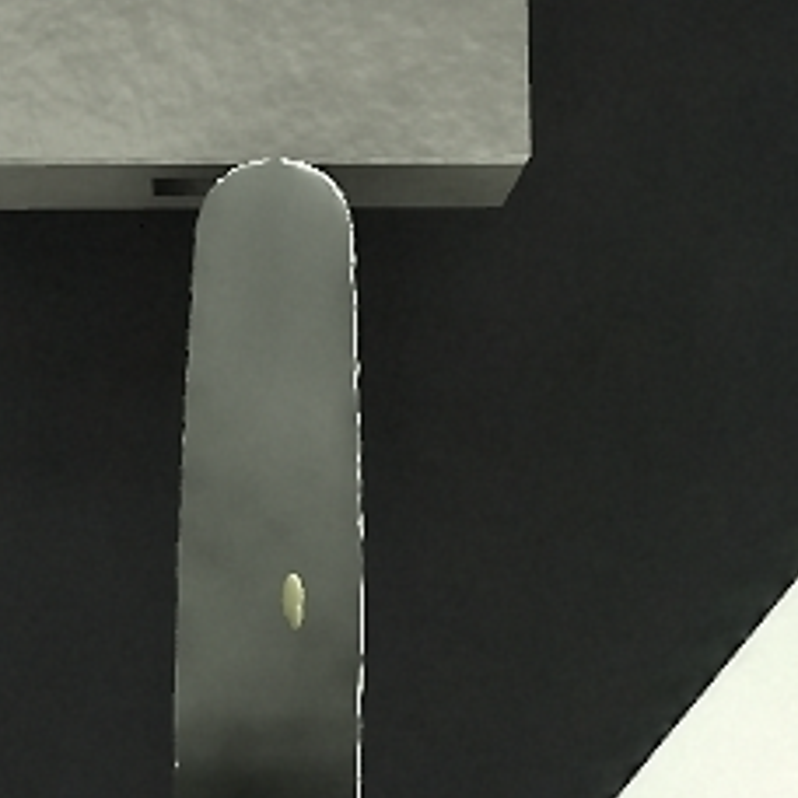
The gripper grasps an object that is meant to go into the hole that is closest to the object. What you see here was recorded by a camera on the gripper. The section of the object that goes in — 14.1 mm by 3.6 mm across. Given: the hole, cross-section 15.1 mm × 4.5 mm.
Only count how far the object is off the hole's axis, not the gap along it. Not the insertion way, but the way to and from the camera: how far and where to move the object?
7.9 mm farther from the camera
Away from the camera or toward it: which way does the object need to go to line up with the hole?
away
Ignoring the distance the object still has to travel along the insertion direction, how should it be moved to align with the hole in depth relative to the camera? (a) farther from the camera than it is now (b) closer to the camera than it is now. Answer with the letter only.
a
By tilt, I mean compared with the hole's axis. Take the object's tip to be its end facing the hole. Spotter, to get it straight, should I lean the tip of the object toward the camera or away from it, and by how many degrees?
Away from the camera, 6°
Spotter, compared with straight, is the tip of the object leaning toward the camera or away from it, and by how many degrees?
Toward the camera, 6°
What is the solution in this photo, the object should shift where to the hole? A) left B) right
A
